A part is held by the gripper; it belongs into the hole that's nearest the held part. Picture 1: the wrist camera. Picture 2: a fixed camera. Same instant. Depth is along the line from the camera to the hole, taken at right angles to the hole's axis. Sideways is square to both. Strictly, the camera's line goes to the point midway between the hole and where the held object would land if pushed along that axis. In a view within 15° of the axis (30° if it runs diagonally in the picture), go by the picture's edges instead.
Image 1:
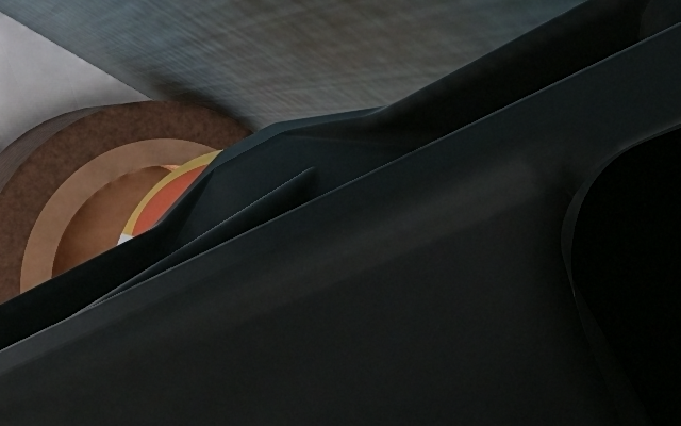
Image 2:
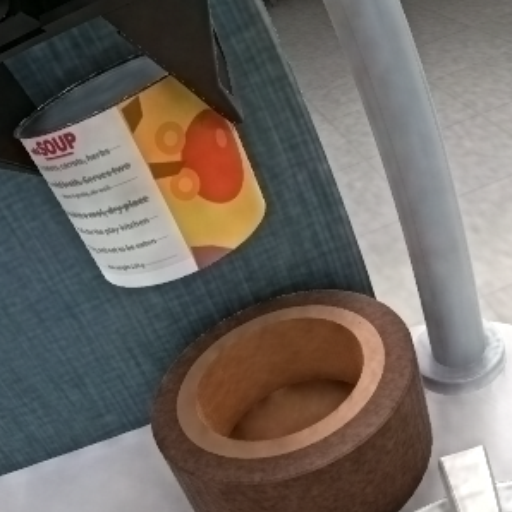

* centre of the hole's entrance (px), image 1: (168, 276)
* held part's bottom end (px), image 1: (245, 285)
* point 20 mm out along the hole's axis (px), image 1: (195, 288)
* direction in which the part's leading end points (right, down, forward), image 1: [-0.58, -0.07, 0.81]
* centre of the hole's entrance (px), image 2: (277, 374)
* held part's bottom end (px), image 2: (182, 234)
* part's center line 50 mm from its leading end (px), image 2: (113, 100)
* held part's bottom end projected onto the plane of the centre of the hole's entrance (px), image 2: (248, 376)
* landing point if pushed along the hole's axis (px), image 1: (143, 246)

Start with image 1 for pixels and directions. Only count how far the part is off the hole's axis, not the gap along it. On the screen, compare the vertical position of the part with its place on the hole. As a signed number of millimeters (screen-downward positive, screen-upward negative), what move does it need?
+5.2 mm

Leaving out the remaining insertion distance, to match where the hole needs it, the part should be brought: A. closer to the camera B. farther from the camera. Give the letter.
B

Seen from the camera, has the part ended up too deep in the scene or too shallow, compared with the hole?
Too shallow
